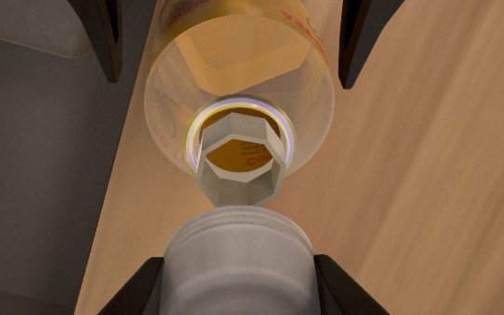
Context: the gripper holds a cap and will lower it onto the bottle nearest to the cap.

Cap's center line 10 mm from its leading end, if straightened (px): [239, 301]
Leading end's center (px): [238, 264]

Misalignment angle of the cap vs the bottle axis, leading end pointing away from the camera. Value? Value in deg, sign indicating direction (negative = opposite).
-5

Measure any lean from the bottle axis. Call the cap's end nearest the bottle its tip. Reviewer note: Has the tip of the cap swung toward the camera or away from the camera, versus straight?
The tip has swung 5° toward the camera.

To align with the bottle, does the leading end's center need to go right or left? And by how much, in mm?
1 mm right
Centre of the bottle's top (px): [240, 174]
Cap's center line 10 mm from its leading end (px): [239, 305]

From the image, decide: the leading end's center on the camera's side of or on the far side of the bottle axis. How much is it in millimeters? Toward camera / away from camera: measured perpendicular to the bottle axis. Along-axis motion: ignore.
2 mm to the camera's side
